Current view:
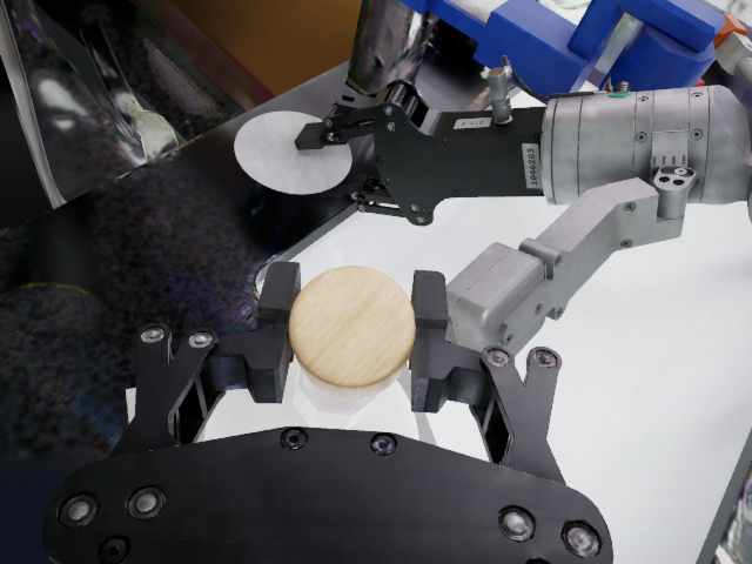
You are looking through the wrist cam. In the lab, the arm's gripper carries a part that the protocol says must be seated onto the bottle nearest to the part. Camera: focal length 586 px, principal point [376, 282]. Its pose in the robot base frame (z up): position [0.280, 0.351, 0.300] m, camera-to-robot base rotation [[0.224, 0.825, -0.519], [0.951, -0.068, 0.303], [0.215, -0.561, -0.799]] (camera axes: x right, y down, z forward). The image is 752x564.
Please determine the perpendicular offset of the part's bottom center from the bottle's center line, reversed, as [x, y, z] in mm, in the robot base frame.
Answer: [-0.3, 0.0, 0.0]

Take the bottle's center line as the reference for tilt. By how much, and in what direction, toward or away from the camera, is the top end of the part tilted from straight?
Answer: 17° toward the camera

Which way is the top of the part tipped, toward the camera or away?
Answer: toward

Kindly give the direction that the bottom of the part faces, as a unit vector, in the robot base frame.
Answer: [-0.19, 0.23, -0.95]

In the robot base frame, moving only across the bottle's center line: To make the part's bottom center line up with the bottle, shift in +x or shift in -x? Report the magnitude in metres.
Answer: 0.000 m
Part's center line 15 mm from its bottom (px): [352, 324]

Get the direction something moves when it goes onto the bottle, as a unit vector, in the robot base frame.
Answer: [0.00, 0.00, -1.00]
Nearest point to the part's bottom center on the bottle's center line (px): [352, 340]
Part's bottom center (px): [353, 341]
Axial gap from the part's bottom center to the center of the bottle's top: 0.021 m
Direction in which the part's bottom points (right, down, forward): [-0.03, 0.36, 0.93]
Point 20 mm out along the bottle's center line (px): [351, 342]
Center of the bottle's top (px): [339, 376]
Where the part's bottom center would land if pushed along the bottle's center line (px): [339, 377]
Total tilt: 18°
